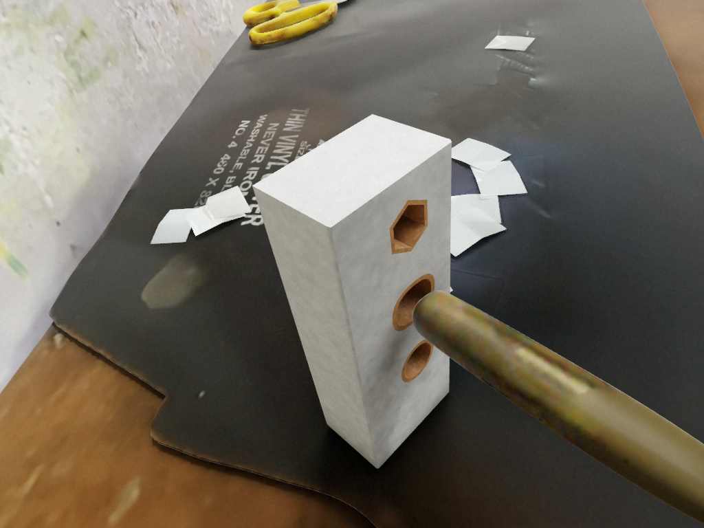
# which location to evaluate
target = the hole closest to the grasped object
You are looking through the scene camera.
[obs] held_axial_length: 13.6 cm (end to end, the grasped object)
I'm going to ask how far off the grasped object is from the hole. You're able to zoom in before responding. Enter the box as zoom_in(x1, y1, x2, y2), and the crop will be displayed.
zoom_in(290, 200, 580, 490)
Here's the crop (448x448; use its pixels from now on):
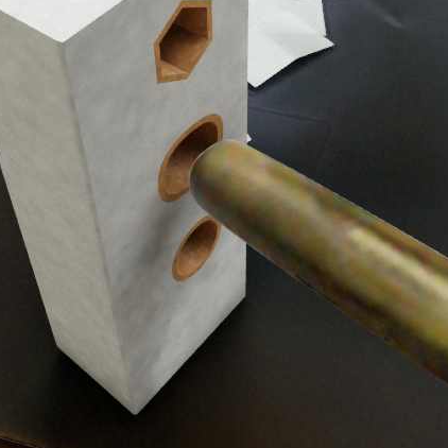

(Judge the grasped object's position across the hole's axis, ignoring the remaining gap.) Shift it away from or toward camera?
Away

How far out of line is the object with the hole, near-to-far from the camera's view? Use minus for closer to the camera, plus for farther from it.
-1.8 mm

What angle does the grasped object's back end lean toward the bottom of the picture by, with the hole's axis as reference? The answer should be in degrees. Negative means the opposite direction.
2

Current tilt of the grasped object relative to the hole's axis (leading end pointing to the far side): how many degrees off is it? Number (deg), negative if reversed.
7

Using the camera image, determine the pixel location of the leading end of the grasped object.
(207, 166)

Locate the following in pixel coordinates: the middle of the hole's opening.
(191, 158)

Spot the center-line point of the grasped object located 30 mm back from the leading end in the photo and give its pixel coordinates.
(367, 268)

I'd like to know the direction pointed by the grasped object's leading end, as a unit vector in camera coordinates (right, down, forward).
[-0.62, -0.40, 0.67]

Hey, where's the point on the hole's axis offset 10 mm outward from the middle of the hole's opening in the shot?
(240, 186)

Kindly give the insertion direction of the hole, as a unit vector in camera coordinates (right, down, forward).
[-0.70, -0.41, 0.58]

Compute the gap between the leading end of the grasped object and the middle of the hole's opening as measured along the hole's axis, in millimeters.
4.1 mm

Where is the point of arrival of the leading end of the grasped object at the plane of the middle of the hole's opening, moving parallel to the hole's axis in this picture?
(187, 154)

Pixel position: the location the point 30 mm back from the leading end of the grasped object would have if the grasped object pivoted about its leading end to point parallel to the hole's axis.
(378, 266)
